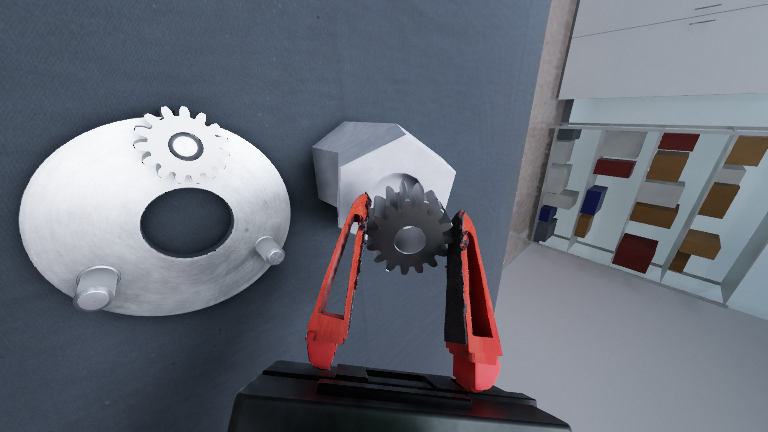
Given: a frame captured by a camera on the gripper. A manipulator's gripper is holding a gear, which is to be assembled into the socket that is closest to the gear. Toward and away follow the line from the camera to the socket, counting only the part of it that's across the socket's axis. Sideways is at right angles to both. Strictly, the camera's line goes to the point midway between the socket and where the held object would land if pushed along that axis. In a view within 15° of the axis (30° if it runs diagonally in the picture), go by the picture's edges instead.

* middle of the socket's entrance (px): x=396, y=200
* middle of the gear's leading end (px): x=405, y=216
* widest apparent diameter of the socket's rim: 59 px
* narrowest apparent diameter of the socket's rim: 50 px
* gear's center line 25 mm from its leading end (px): x=409, y=240
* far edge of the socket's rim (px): x=405, y=221
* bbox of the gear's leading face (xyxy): [368, 181, 442, 247]
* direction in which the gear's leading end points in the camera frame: [-0.01, -0.45, 0.89]
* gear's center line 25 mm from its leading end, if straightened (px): x=418, y=244
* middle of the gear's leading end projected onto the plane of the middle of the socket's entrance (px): x=389, y=181
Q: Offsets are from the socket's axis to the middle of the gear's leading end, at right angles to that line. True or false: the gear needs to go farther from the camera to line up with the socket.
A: True
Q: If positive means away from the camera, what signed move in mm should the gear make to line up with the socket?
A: +16.6 mm
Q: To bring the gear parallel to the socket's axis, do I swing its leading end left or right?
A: left
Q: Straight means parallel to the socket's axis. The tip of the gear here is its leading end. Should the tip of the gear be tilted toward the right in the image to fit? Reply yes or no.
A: no
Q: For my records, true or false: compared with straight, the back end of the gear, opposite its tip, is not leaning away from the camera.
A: True
